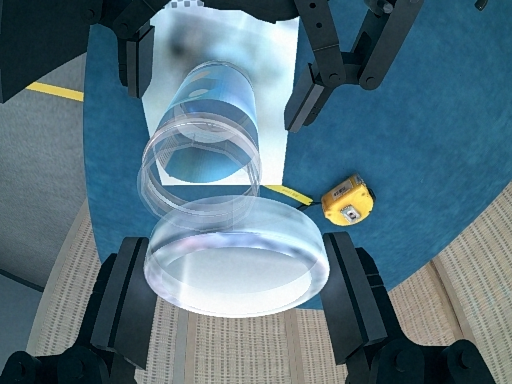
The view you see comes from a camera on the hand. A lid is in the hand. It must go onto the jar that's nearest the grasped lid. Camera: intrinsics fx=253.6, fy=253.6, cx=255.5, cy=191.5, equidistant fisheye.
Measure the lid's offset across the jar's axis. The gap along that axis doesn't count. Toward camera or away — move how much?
4.6 mm away from the camera.
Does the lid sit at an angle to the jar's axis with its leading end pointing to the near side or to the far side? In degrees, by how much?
Far side, 1°
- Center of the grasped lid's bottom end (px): (236, 258)
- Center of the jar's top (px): (197, 195)
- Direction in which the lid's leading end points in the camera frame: [-0.05, -0.68, 0.73]
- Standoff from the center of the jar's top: 31.3 mm
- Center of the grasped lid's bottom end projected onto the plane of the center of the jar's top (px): (237, 191)
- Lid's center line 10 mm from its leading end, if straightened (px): (236, 286)
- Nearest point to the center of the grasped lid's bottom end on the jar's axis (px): (187, 261)
